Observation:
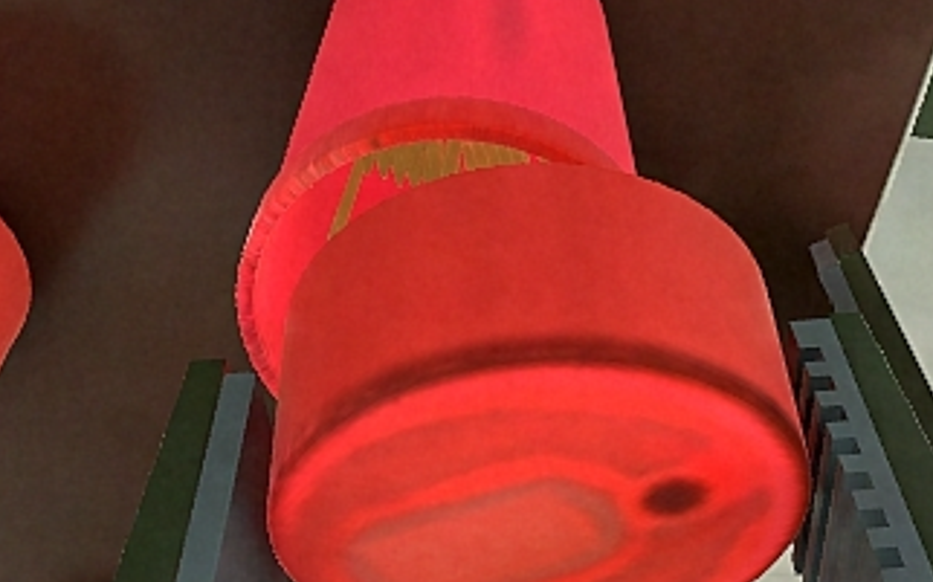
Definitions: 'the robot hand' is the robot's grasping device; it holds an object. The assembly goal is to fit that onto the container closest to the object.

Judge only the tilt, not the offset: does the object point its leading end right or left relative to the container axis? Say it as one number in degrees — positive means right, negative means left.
-2

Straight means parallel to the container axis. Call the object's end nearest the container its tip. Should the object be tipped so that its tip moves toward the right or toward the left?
Its tip should move toward the right.

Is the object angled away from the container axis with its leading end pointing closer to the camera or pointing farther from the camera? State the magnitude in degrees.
Closer, 12 deg

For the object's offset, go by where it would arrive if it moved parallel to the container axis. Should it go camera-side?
No.

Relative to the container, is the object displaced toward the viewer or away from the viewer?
Toward the viewer
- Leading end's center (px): (530, 346)
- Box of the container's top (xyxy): [233, 127, 669, 477]
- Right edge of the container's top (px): (670, 320)
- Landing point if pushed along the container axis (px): (529, 314)
